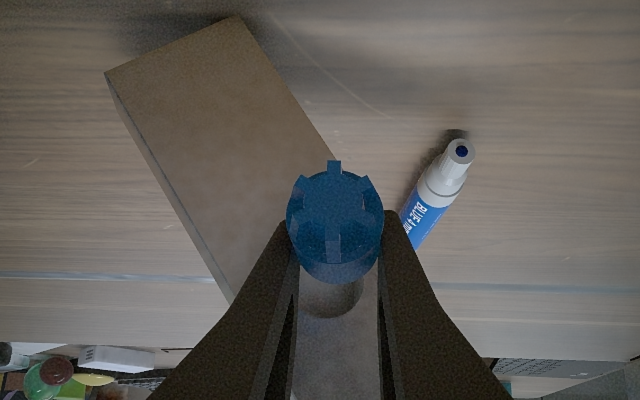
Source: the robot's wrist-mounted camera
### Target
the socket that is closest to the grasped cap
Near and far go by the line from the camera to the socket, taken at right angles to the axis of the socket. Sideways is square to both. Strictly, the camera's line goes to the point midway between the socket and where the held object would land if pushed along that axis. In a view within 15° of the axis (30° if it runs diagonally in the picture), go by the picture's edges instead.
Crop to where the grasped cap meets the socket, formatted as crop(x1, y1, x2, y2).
crop(220, 120, 430, 330)
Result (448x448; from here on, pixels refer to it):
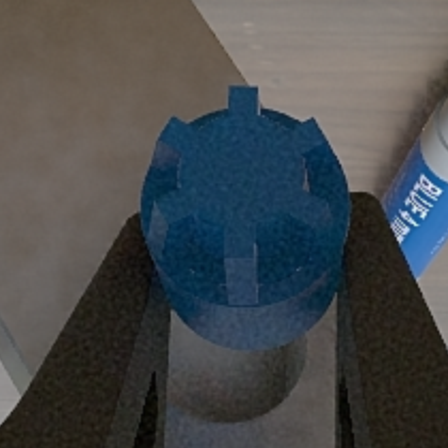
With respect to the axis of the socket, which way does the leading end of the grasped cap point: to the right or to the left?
right
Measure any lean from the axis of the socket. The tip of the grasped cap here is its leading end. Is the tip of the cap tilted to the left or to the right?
The tip is tilted to the right.
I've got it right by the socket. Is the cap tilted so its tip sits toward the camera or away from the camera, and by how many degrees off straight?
Tip away from the camera, 6°
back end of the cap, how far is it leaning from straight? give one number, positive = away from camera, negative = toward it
-6°
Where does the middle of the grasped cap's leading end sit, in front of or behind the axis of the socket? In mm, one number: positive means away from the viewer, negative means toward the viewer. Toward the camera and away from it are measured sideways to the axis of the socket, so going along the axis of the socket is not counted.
0.1
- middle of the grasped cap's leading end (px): (250, 263)
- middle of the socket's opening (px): (223, 339)
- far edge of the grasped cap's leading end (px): (280, 182)
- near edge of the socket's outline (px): (193, 417)
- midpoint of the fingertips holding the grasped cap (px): (252, 242)
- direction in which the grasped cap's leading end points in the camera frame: [0.05, 0.32, 0.95]
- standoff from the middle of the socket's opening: 27.6 mm
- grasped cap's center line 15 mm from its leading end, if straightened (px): (270, 210)
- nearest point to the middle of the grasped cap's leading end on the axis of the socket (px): (253, 265)
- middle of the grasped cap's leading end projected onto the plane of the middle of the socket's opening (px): (221, 338)
